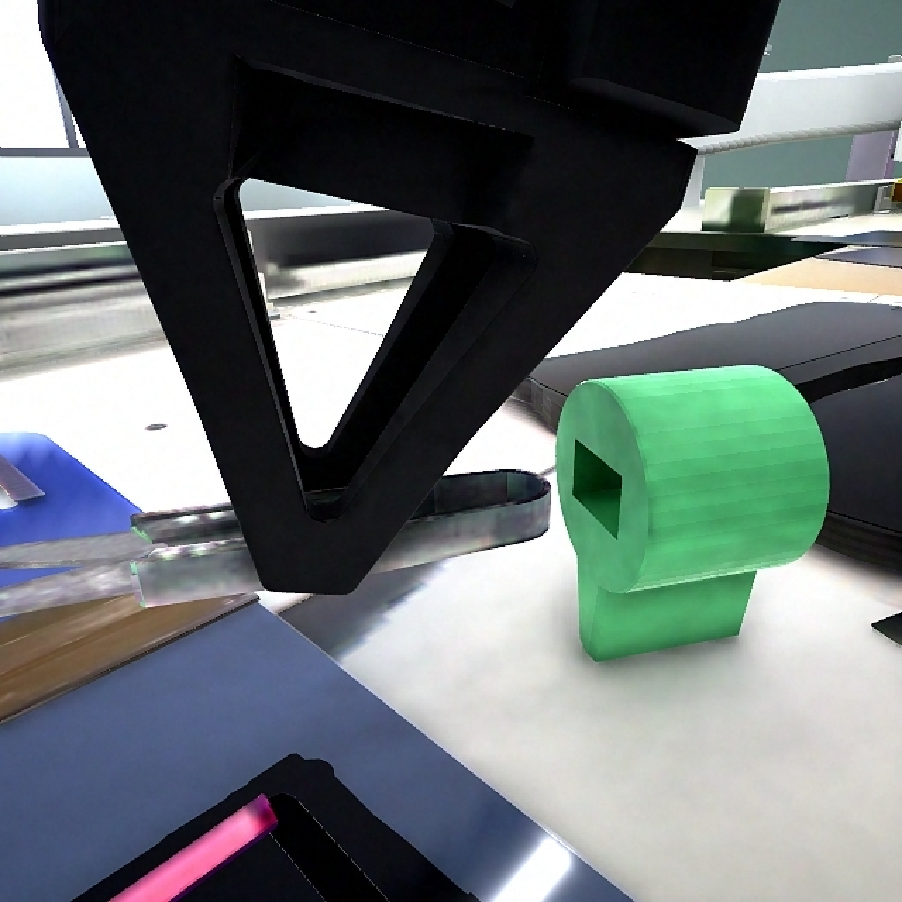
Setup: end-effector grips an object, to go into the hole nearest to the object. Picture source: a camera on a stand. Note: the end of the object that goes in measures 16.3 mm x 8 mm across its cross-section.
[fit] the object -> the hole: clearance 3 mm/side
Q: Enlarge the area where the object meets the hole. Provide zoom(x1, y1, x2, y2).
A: zoom(340, 240, 810, 710)
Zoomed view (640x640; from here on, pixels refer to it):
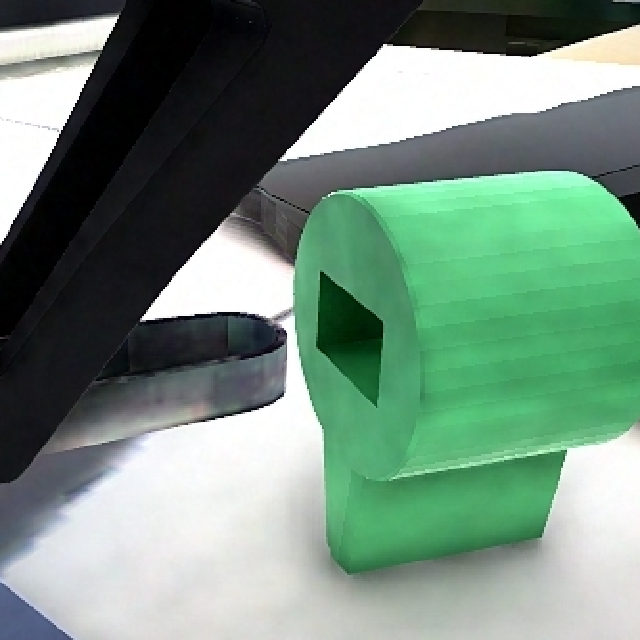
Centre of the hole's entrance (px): (347, 335)
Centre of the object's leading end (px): (283, 352)
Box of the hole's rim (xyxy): [316, 269, 384, 409]
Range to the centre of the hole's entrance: 14.4 cm
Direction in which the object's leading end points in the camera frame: [0.97, -0.12, 0.21]
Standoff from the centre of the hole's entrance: 15 mm
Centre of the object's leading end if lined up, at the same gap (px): (254, 347)
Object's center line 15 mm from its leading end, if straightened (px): (178, 366)
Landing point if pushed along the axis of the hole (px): (385, 338)

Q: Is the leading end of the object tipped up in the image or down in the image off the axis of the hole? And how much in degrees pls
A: 0°

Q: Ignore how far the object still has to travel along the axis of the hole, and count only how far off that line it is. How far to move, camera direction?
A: 13 mm away from the camera.

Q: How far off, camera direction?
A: 13 mm too close to the camera.

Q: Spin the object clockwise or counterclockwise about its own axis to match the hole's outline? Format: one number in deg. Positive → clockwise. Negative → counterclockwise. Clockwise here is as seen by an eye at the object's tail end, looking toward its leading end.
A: 0
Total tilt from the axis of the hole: 0°
